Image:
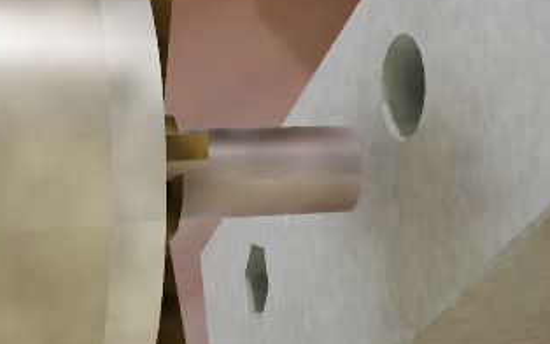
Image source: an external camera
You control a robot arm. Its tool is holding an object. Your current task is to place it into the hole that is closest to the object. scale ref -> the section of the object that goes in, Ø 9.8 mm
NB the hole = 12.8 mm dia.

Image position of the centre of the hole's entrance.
(402, 87)

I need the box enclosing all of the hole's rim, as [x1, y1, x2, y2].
[380, 32, 425, 141]

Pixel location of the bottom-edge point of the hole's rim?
(401, 141)

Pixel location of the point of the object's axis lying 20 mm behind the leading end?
(177, 175)

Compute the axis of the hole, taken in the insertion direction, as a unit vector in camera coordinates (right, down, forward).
[0.93, 0.07, 0.36]

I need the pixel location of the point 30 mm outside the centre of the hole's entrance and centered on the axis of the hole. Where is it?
(158, 80)

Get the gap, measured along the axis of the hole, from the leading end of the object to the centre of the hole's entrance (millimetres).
7.8 mm

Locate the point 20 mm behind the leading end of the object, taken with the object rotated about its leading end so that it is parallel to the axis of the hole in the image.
(177, 168)

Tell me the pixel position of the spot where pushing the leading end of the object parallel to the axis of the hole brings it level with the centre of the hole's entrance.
(407, 168)

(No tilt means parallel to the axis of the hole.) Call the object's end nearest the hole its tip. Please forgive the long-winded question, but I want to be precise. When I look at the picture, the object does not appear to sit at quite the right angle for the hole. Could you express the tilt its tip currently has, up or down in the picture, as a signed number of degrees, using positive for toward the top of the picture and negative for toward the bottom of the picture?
+2°

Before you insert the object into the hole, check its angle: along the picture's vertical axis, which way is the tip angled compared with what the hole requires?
Up

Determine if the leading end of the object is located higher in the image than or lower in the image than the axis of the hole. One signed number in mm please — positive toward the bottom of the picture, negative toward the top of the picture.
9.6

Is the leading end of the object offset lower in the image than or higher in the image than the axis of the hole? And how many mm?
lower, 9.6 mm

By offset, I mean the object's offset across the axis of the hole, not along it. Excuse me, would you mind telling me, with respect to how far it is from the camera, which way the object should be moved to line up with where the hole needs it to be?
Farther from the camera

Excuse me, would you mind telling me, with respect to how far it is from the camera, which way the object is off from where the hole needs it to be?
Too near the camera

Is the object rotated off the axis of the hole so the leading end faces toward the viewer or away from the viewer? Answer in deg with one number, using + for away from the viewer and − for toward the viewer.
0

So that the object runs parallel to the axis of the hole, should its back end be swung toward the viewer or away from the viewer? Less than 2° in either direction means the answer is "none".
none
